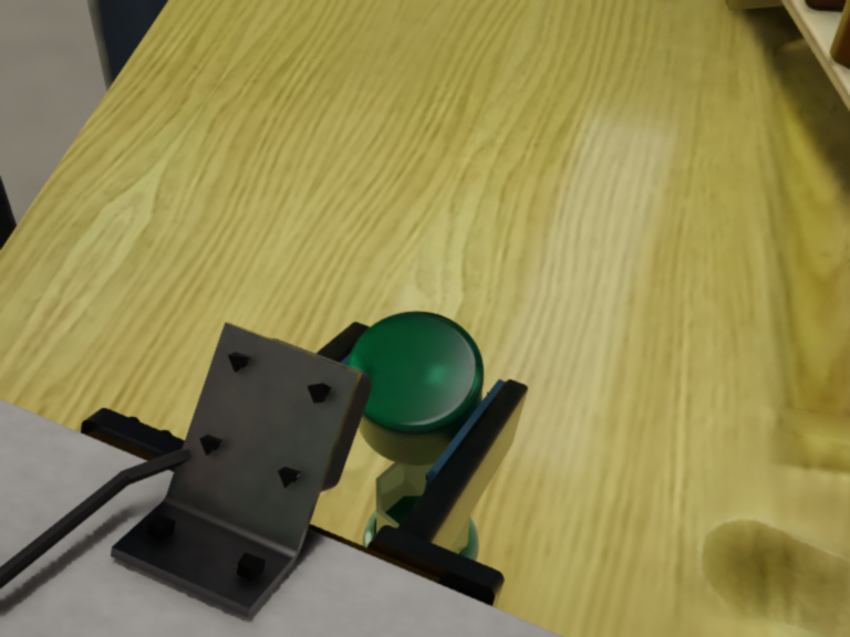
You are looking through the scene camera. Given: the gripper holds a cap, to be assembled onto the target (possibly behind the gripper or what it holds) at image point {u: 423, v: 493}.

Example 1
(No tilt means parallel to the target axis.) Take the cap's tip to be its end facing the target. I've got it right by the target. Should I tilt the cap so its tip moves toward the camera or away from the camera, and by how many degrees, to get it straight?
Tip toward the camera, 11°
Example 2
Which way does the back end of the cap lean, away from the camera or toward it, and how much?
Toward the camera, 11 degrees.
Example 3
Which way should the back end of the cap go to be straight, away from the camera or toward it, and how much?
Away from the camera, 11 degrees.
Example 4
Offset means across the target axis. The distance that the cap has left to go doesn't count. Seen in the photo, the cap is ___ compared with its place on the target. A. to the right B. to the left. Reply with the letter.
B
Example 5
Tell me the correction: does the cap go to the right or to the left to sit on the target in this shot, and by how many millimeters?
To the right, 2.2 millimeters
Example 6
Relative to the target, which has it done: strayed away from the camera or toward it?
away
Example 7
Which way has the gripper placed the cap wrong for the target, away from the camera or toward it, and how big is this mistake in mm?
Away from the camera, 6.1 mm.
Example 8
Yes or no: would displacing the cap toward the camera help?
Yes
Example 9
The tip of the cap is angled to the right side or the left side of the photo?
It is angled to the right side.
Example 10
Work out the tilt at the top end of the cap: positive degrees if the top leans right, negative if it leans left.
-3°
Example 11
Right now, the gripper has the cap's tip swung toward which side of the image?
Right
